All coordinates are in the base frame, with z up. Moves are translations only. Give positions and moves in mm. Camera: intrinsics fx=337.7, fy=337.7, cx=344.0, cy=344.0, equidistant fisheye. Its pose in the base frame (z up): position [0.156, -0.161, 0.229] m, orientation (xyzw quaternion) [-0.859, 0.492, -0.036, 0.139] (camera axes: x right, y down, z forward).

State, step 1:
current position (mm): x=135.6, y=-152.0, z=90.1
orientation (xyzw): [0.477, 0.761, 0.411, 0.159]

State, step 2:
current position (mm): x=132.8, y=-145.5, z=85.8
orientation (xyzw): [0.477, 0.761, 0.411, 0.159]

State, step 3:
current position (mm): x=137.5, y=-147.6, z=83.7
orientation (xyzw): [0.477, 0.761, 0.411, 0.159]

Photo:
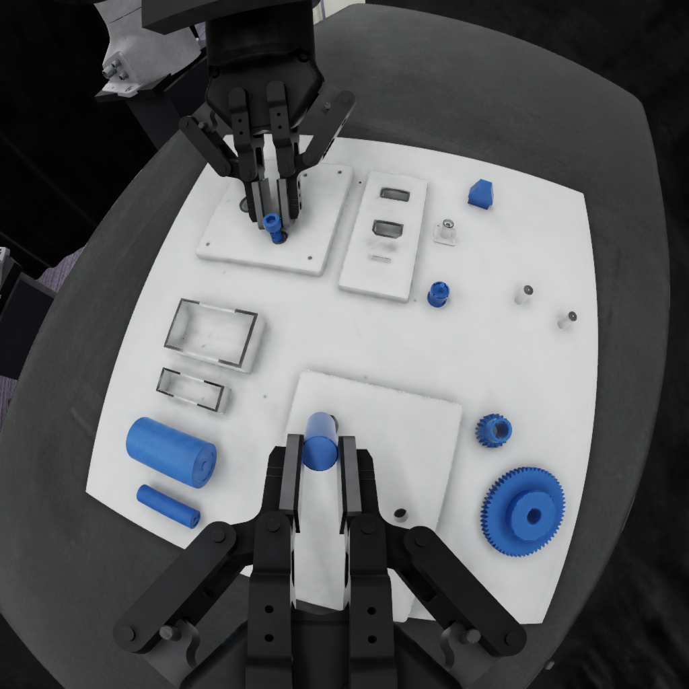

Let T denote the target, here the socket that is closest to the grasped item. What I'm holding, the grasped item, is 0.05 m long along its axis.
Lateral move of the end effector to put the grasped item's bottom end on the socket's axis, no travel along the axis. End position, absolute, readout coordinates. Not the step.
x=137.5, y=-147.3, z=83.7

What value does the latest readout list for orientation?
[0.477, 0.761, 0.411, 0.159]

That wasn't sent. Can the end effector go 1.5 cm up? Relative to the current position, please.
x=0.0, y=0.0, z=15.0
